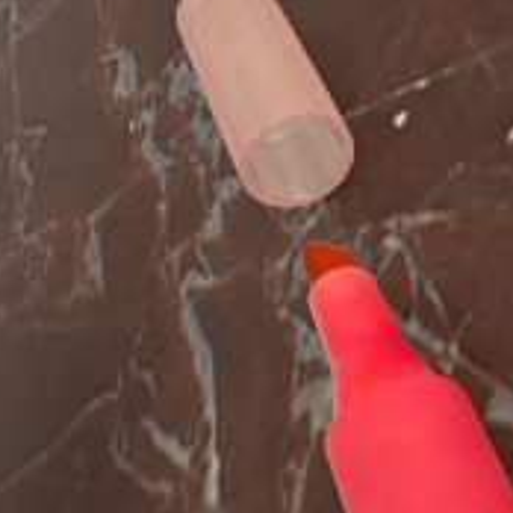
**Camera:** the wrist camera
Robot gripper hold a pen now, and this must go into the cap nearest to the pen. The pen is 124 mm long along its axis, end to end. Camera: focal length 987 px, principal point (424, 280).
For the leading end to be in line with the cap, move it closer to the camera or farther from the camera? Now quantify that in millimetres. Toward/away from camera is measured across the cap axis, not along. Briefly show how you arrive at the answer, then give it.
Leading end at (324, 250), cap at (298, 162)
Gap along the axis ≈ 12.3 mm
Pushed straight in, it lands at (293, 183)
Its miss has a component of 17.5 px farther from the camera
Scale that way ≈ 6.15 px/mm
Offset = 17.5 / 6.15 = 2.8 mm
Final answer: Closer, 2.8 mm
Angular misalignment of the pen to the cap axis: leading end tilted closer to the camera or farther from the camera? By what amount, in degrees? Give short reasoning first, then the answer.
Leading end at (324, 250)
30 mm back along its center line: (409, 455)
If it were straight, that would be at (419, 457)
The difference has a component of 5.6 px closer to the camera
At about 5.34 px/mm, that's 5.6 / 5.34 = 1.0 mm
Its back end leans asin(1.0 / 30) = 2° that way, so its leading end points farther from the camera
Final answer: Farther, 2 deg
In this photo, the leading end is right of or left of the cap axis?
Left
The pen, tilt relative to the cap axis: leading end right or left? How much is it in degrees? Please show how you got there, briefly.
Leading end at (324, 250)
30 mm back along its center line: (409, 455)
If it were straight, that would be at (419, 457)
The difference has a component of 8.5 px left
At about 10.49 px/mm, that's 8.5 / 10.49 = 0.8 mm
Its back end leans asin(0.8 / 30) = 2° that way, so its leading end points right
Final answer: Right, 2 deg
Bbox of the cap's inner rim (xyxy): [252, 123, 342, 198]
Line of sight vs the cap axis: 42 deg
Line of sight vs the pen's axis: 45 deg
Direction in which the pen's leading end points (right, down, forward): [-0.34, -0.67, 0.66]
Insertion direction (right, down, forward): [-0.37, -0.68, 0.63]
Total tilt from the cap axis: 3 deg
